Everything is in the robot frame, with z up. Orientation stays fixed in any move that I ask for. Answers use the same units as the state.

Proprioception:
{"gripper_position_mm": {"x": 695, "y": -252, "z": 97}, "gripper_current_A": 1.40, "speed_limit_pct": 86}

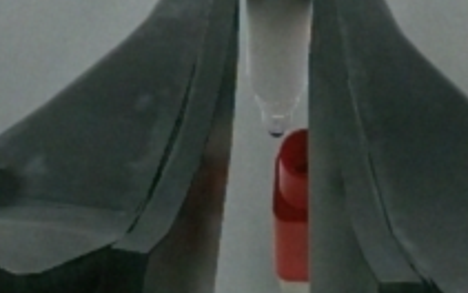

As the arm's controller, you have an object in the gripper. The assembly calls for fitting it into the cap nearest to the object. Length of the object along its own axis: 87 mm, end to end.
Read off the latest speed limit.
86%
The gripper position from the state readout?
{"x": 695, "y": -252, "z": 97}
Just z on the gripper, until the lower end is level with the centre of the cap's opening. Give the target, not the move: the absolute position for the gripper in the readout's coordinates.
{"x": 695, "y": -252, "z": 94}
